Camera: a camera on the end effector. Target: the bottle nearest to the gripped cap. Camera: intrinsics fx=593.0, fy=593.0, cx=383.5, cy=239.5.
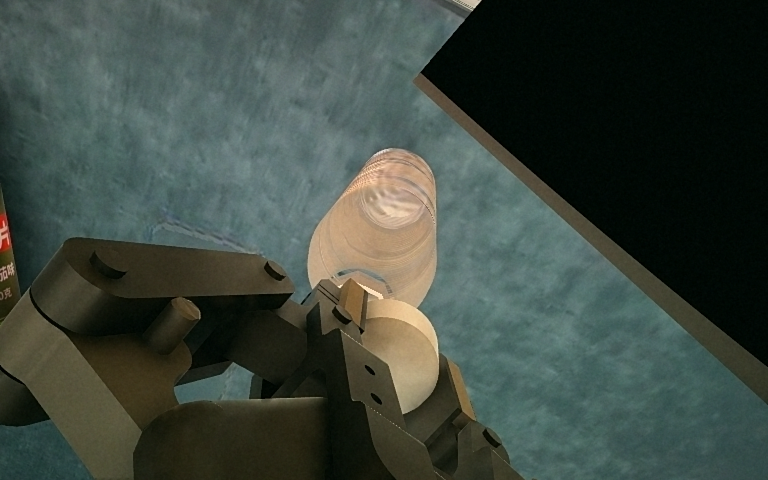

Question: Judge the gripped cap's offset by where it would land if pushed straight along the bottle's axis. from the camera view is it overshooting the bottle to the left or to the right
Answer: to the right
